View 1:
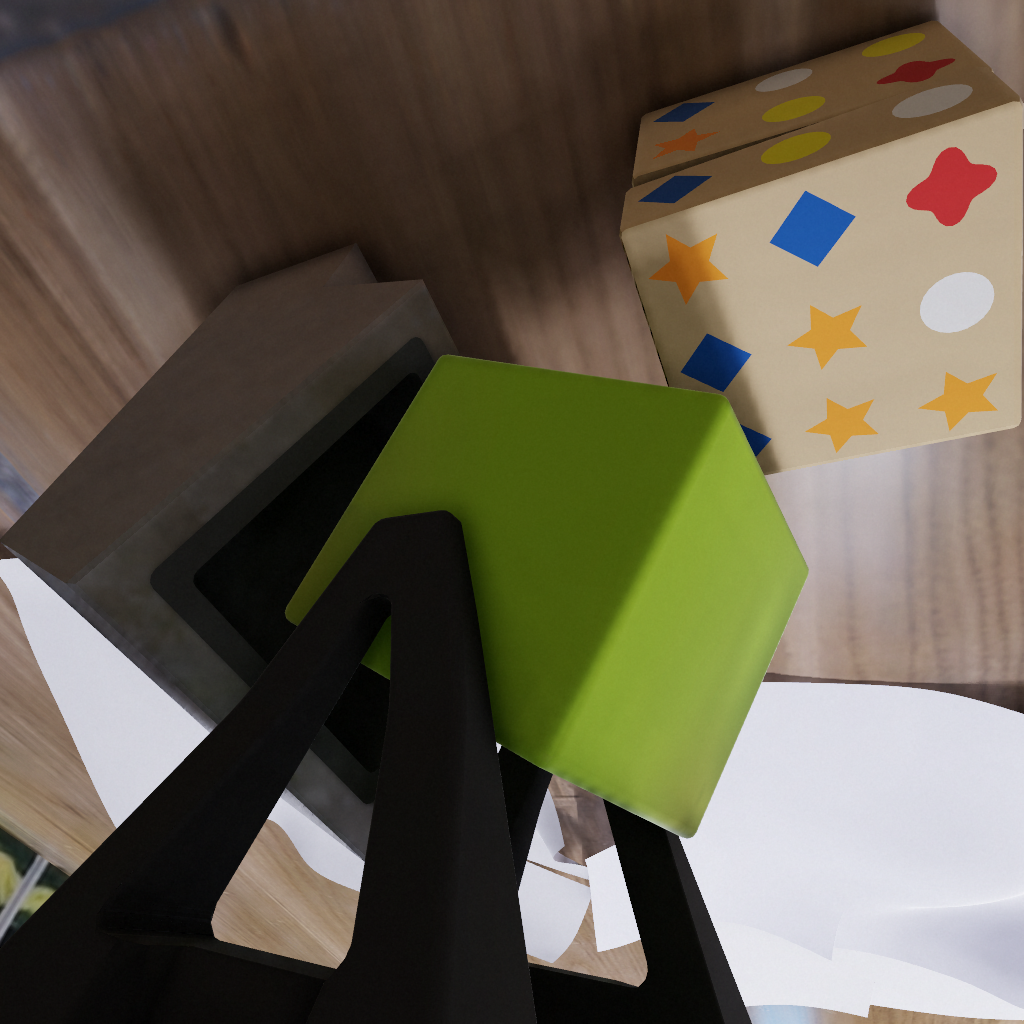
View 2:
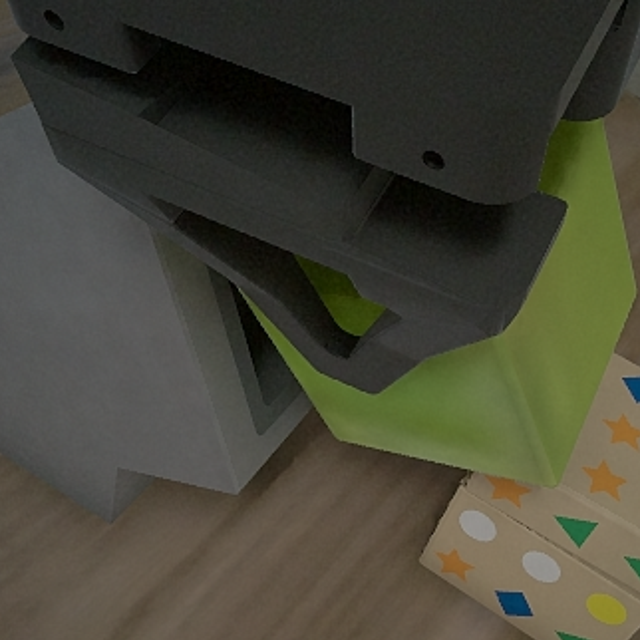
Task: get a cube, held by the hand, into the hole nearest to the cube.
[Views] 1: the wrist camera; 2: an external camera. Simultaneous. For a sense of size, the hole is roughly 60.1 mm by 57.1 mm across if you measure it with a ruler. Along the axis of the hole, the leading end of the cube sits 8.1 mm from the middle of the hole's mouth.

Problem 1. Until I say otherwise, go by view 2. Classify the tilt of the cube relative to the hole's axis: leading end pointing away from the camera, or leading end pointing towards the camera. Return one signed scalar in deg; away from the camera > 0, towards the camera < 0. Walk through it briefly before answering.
If it were straight, the cube would be seen about 60° from end-on
It's seen about 55° from end-on
Its back end leans 60 - 55 = 5° towards the camera, so its leading end points away from the camera
Answer: 5
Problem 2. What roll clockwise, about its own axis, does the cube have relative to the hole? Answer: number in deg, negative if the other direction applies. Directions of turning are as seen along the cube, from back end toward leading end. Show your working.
Across its leading end, its midline runs from (287,370) to (399,193)
Matched to the hole, that would run from (273,339) to (408,223)
So it's rolled about 18° counterclockwise
Answer: -18
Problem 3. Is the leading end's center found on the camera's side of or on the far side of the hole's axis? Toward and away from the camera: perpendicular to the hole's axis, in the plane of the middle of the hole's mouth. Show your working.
View 2: leading end at (347,275), hole at (308,232)
View 1: leading end at (452,547), hole at (392,577)
Let g be the gap along the axis, d the offset away from view 2's camera, and s the offset downward in view 2
s ≈ 9.1 mm
In view 2 it looks 9.5 mm out along the axis: 0.84 g + 0.54 d - 0.01 s = 9.5
In view 1 it looks -9.2 mm across the axis (down is positive): -0.86 d - 0.52 s = -9.2
Solving: g = 8.1 mm, d = 5.2 mm
Answer: Far side
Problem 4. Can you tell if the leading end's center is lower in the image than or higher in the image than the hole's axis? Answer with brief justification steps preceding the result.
Leading end at (347,275), hole at (308,232)
Gap along the axis ≈ 8.1 mm
Pushed straight in, it lands at (317,272)
Its miss has a component of 39.4 px down in the image
Scale that way ≈ 4.34 px/mm
Offset = 39.4 / 4.34 = 9.1 mm
Answer: Lower
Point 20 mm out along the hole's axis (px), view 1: (461,600)
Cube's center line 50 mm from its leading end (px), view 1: (671,631)
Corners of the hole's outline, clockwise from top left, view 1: (188,578), (414,368), (528,576), (372,776)
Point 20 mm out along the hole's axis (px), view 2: (385,238)
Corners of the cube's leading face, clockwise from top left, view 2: (361,102), (431,270), (334,441), (230,283)
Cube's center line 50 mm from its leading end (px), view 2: (548,299)
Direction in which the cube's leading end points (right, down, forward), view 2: [-0.86, -0.14, 0.49]
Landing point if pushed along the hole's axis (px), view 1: (425,540)
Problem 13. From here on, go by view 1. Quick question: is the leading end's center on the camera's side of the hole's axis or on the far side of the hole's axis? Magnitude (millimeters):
Far side, 5.4 mm
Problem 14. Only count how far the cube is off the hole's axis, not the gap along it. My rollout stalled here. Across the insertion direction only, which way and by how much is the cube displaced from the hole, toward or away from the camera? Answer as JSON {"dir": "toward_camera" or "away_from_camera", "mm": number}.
{"dir": "away_from_camera", "mm": 5.4}
